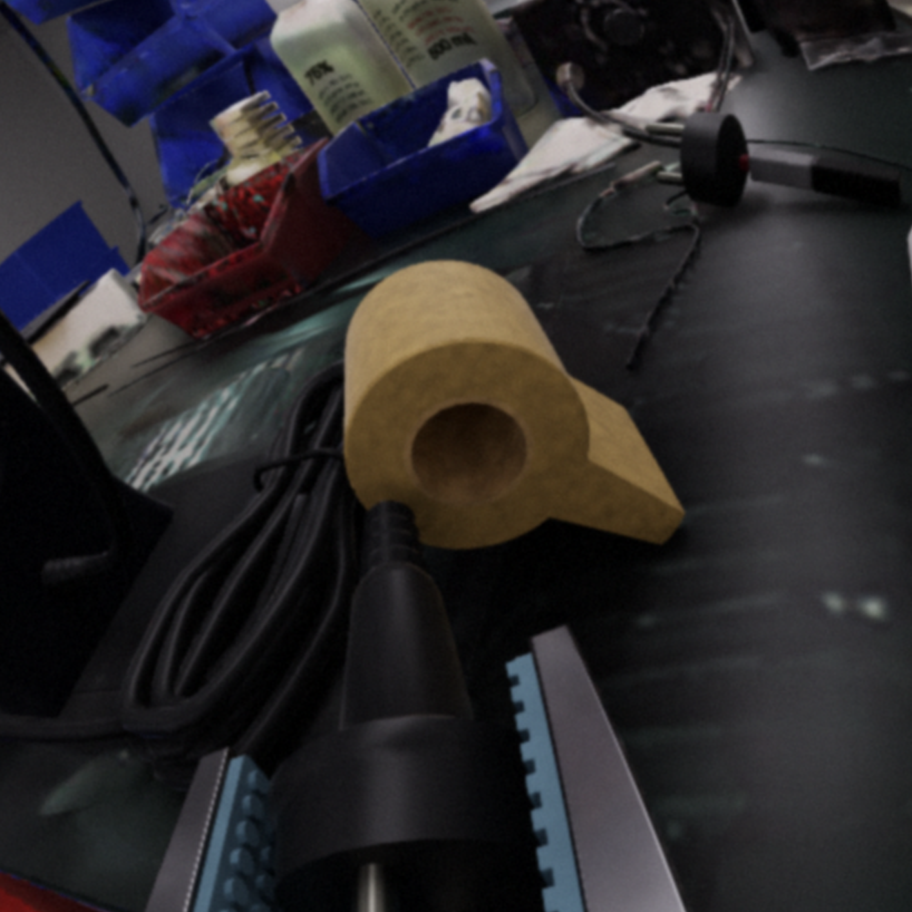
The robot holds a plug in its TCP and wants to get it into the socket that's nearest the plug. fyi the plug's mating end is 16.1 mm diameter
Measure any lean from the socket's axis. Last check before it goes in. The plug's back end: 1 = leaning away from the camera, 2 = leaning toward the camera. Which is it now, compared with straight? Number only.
1
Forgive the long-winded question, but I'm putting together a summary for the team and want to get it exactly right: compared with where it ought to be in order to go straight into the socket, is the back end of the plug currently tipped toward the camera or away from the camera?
Away
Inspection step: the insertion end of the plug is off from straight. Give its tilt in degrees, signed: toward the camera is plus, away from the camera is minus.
4°
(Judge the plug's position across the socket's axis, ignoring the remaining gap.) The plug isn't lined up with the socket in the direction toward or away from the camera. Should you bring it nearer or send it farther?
Nearer
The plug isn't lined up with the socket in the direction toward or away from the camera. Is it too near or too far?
Too far
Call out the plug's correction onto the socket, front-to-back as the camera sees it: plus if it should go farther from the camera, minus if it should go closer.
-6.7 mm
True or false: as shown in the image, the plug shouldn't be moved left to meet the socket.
True
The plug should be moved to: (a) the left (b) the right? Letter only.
b
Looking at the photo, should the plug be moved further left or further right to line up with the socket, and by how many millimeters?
Further right, 14.3 mm
